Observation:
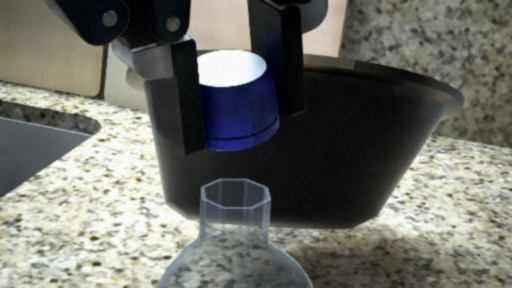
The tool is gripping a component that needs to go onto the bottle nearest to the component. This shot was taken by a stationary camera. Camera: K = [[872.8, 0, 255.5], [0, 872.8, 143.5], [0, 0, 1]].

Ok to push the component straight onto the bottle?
Not yet. Swing the component's top 5° right and 9° to the far side, pivoting on its leading end. Move the component 2.5 mm right and 15.0 mm to the far side. Then slide it straight on.
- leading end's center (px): [230, 126]
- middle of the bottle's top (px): [235, 193]
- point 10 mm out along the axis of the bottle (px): [236, 167]
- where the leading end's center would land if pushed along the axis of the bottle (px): [227, 212]
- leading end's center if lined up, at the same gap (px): [239, 111]
